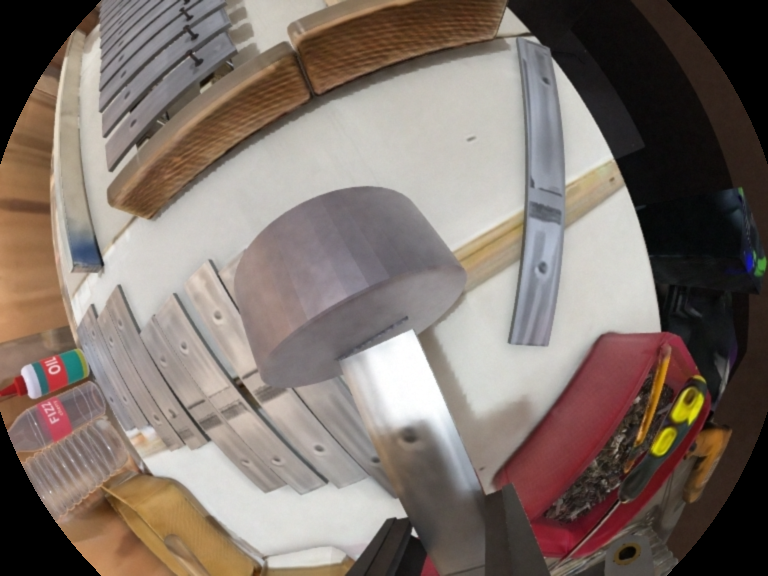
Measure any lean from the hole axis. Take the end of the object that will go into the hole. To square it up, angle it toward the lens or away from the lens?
Away from the lens
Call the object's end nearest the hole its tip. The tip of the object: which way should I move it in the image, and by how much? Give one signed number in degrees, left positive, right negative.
6.0°
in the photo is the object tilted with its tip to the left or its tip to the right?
right
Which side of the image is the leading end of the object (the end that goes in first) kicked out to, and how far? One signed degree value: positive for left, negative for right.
-6.0°
